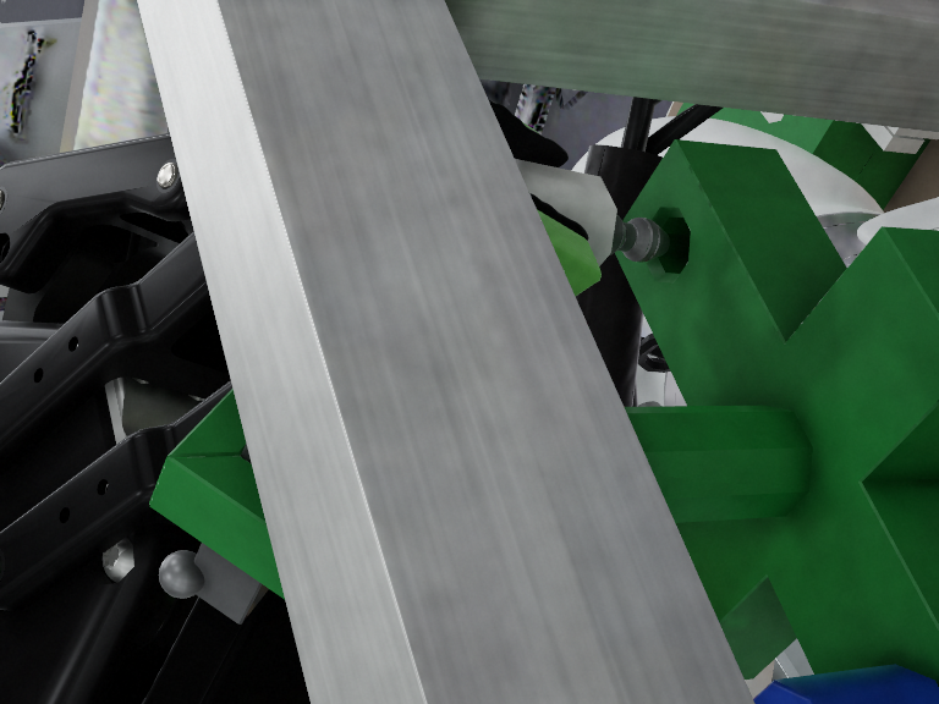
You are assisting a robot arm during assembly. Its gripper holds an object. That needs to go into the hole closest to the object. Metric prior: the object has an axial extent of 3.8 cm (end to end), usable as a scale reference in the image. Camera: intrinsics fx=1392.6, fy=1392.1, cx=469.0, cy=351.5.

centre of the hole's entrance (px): (666, 244)
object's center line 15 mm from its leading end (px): (591, 231)
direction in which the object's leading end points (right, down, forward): [0.80, 0.08, 0.59]
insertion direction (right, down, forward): [0.88, 0.01, 0.47]
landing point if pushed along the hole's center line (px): (666, 244)
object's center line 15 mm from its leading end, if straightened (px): (583, 239)
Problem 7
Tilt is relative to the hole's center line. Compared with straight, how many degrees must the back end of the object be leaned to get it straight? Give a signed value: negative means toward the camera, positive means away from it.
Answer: +7.6°
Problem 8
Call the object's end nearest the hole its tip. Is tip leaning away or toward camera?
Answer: away
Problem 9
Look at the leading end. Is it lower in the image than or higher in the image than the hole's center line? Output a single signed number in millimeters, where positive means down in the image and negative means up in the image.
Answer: -0.1
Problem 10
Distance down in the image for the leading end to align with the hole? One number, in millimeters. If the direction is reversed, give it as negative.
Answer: 0.1
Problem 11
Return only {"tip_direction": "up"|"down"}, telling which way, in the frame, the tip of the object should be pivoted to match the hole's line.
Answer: {"tip_direction": "up"}
